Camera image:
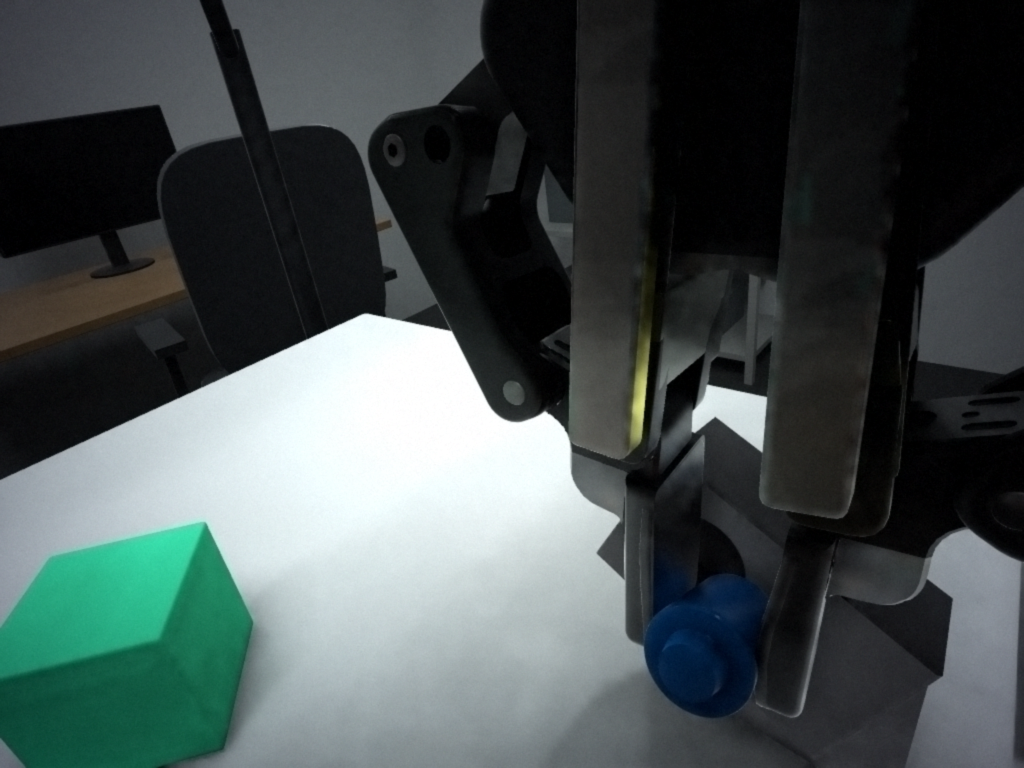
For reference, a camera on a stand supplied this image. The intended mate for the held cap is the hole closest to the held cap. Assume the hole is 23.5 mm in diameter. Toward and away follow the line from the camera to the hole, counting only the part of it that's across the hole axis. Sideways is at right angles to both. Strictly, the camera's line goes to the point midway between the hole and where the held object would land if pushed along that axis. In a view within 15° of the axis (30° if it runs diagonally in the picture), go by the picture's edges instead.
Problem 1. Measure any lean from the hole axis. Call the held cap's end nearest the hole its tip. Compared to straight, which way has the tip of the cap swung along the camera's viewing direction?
Away from the camera
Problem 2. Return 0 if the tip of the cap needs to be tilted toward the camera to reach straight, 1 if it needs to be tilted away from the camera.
0
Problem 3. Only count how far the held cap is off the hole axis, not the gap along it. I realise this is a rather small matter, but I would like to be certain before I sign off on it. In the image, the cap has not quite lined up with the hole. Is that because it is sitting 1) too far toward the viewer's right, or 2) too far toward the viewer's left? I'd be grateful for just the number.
1
